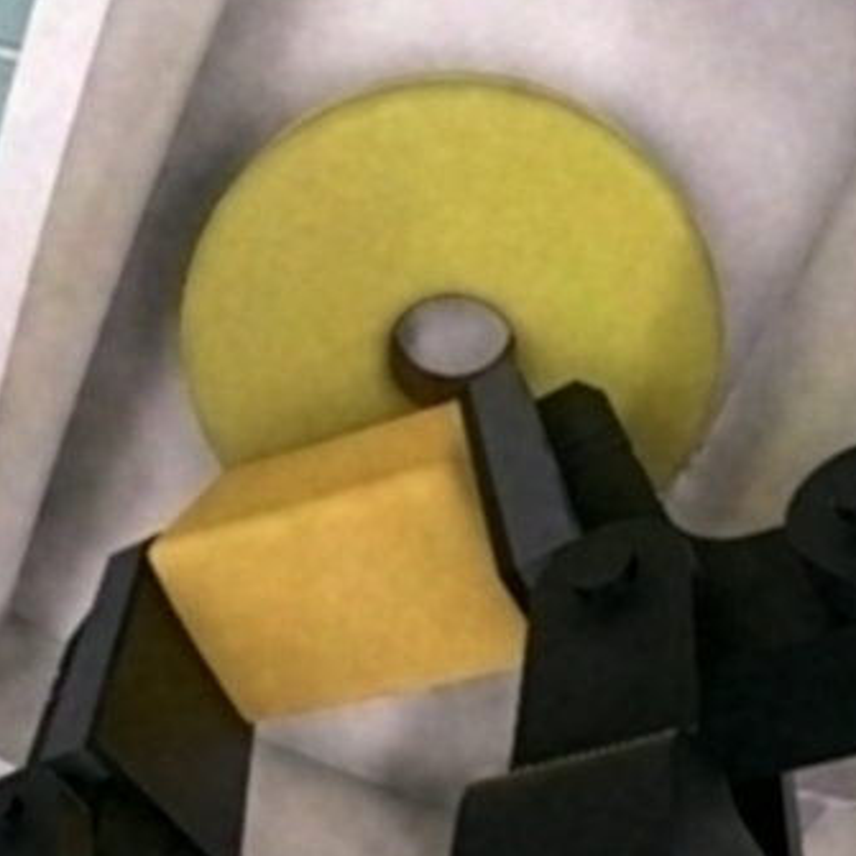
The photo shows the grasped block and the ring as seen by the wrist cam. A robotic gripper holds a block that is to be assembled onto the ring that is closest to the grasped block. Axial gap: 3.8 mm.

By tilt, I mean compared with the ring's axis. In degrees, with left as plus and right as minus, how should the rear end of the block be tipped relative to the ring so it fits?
-9°
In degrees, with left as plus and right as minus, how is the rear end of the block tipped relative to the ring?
+9°
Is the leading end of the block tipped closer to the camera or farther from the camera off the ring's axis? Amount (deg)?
Farther, 3 deg
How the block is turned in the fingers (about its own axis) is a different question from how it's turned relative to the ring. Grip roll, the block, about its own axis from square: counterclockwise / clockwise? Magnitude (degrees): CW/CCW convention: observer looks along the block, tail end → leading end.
Clockwise, 6 deg
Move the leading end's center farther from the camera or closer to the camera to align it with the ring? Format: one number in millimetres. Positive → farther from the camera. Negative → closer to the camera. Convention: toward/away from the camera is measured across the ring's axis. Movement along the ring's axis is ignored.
-20
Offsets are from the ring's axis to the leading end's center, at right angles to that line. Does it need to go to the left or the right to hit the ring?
right
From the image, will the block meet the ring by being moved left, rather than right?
No
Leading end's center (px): (382, 520)
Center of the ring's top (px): (451, 364)
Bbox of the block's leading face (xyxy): [215, 387, 557, 632]
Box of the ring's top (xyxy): [181, 91, 722, 593]
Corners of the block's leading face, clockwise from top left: (215, 471), (484, 387), (557, 564), (292, 632)
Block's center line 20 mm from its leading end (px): (338, 601)
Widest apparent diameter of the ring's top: 542 px
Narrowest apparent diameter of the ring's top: 501 px
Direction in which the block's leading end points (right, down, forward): [0.19, -0.11, 0.98]
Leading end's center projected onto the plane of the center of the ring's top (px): (384, 505)
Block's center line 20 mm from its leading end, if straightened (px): (368, 615)
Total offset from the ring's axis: 21 mm
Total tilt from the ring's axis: 10 deg
